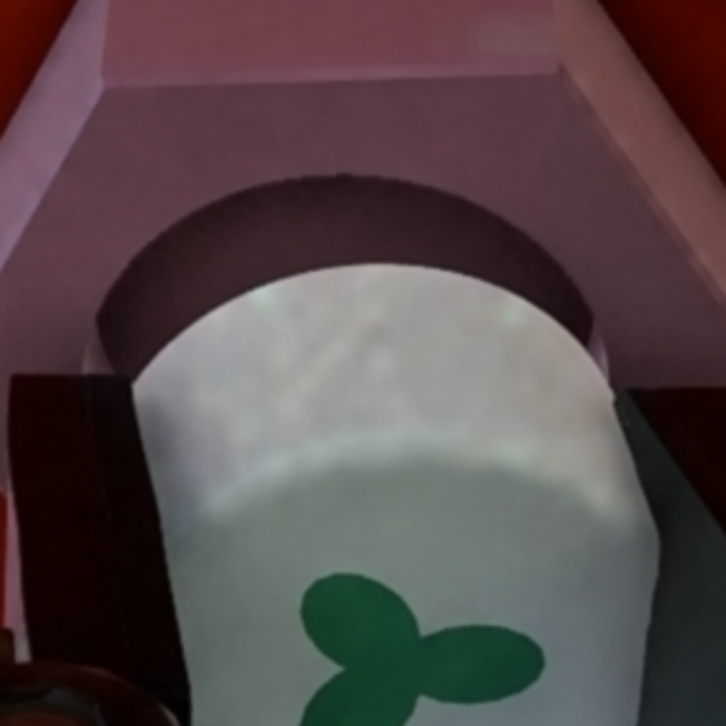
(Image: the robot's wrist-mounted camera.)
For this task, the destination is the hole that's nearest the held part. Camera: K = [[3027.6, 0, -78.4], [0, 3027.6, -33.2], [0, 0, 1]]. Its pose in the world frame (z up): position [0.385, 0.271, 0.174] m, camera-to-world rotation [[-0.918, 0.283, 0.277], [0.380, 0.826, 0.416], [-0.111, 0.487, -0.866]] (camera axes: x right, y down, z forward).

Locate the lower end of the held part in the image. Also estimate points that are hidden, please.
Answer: (359, 476)
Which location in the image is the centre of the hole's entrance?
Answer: (343, 393)
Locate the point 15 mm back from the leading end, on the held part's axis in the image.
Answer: (398, 650)
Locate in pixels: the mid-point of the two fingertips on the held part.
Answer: (372, 549)
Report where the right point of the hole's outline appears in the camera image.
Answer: (609, 393)
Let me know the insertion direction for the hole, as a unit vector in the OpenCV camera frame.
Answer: [0.11, -0.49, 0.87]
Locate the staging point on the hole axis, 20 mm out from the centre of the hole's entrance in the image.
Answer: (346, 610)
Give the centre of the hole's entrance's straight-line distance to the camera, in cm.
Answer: 19.0 cm
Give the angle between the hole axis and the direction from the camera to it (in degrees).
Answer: 37°
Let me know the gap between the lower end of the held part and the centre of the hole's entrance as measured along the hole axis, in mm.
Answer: 12 mm
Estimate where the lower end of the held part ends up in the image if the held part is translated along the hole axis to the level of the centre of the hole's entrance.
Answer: (356, 352)
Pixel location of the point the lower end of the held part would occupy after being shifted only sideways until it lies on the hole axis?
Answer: (344, 518)
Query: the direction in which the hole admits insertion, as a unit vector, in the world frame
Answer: [0.00, 0.00, -1.00]
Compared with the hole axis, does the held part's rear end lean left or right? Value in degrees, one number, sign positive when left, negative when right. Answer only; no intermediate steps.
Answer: -7
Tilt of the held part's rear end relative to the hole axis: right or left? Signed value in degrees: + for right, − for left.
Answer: 7
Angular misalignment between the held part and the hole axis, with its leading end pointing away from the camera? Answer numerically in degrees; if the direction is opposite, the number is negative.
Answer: 1
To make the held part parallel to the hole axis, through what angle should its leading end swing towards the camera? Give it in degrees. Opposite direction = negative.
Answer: 1
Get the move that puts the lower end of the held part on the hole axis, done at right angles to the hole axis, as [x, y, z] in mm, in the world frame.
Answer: [1.8, 2.7, 0.0]
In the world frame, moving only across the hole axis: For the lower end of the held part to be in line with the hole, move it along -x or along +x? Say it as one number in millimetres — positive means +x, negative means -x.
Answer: 2
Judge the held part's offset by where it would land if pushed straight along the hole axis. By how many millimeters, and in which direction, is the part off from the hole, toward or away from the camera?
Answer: 3 mm toward the camera
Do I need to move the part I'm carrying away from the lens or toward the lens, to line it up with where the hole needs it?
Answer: I need to move it away from the lens.
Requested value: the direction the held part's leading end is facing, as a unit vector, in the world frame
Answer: [0.12, -0.02, -0.99]
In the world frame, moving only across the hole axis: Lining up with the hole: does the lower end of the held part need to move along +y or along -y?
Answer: +y
